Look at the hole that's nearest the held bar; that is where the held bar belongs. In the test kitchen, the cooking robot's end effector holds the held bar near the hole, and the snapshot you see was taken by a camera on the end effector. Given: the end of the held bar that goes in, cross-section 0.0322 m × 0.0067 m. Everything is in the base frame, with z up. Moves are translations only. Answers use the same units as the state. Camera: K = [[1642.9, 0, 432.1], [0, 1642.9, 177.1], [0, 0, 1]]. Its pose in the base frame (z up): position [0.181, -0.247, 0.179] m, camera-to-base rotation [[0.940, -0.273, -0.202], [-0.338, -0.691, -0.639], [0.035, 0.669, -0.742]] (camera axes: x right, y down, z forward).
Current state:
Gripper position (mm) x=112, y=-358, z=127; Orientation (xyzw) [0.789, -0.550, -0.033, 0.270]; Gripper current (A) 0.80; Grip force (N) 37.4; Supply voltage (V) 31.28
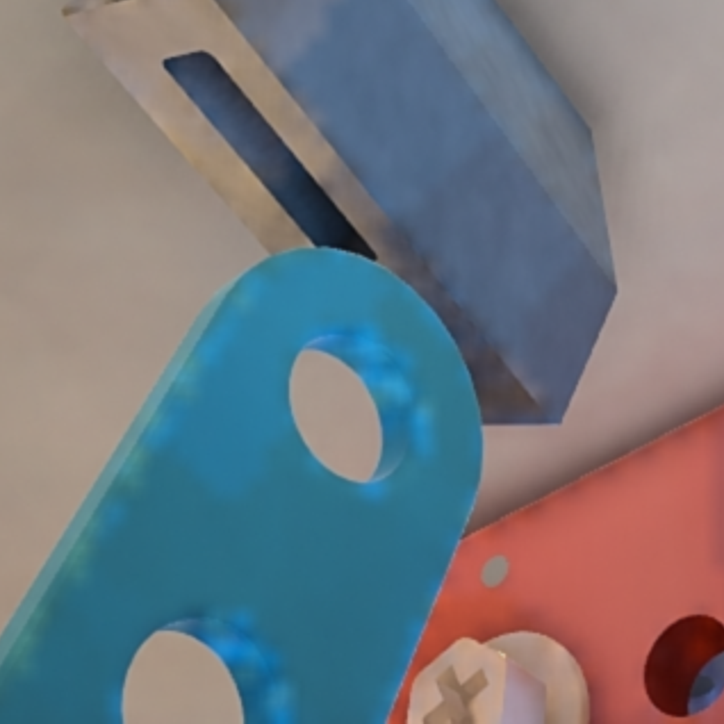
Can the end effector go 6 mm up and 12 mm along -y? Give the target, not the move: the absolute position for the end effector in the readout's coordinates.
x=112, y=-370, z=133
